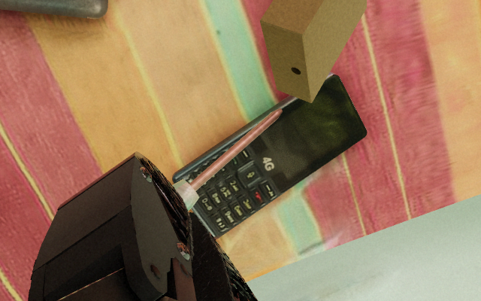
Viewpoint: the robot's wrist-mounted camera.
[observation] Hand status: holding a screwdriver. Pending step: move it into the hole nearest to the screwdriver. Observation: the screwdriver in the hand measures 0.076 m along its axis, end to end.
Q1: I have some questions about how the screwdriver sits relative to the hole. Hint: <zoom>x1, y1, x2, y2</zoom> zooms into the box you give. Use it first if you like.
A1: <zoom>210, 30, 340, 160</zoom>
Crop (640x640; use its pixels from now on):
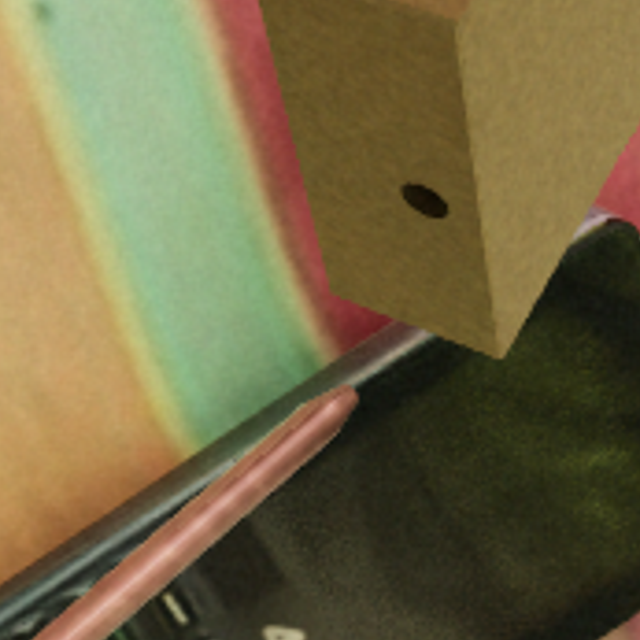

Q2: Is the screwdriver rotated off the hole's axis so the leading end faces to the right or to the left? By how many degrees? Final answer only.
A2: 17 deg right

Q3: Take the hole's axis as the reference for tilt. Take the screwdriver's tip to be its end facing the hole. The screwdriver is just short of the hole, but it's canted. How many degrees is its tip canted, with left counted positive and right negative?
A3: -17°

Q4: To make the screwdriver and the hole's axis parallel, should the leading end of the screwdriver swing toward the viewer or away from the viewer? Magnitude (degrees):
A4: 1 deg toward

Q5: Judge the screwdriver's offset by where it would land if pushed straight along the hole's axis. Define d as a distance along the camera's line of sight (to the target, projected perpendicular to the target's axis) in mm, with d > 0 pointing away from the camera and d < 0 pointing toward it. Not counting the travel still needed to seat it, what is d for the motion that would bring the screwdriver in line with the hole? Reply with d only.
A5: 1.7

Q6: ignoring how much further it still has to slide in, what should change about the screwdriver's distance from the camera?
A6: make it farther
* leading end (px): (350, 392)
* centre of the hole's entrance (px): (424, 201)
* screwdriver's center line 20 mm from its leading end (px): (186, 536)
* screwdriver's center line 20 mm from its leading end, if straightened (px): (238, 579)
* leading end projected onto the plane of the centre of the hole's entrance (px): (459, 211)
